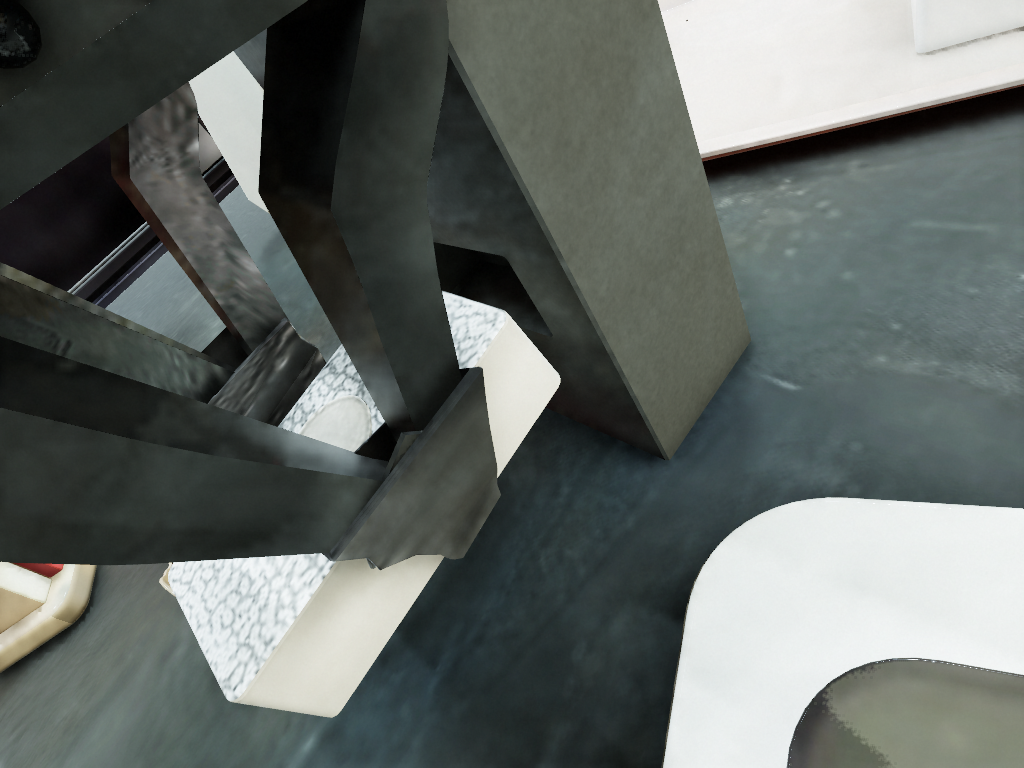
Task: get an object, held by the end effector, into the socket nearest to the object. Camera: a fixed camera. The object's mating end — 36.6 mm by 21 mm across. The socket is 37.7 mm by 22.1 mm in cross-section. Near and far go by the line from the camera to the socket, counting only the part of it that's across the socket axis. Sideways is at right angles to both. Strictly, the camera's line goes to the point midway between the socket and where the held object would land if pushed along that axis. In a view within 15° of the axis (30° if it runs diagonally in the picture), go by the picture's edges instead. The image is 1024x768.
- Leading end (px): (476, 323)
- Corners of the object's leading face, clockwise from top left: (394, 273), (510, 310), (566, 378), (453, 333)
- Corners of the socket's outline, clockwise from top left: (393, 234), (505, 256), (555, 338), (445, 303)
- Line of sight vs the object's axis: 75.9°
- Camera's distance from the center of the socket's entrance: 12.7 cm
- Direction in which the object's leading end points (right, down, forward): [0.56, -0.80, 0.20]
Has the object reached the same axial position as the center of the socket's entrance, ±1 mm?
No
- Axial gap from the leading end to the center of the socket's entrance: 8.3 mm
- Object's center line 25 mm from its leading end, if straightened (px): (392, 421)
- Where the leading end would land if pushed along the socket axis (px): (502, 293)
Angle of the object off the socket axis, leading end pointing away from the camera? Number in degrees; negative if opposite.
-3.8
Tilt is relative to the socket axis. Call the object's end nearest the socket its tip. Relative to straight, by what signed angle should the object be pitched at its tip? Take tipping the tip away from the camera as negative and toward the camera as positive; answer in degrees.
-3.8°
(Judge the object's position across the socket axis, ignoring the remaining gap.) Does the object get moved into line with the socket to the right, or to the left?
left
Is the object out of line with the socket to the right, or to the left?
right
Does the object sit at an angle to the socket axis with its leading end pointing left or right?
Left
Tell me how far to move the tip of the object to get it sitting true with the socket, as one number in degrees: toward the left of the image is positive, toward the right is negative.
-4.5°
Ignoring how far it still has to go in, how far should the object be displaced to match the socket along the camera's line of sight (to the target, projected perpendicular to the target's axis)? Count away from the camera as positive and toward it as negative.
+8.1 mm
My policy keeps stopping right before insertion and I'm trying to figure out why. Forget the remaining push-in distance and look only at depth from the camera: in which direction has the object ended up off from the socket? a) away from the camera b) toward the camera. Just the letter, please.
b
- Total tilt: 5.9°
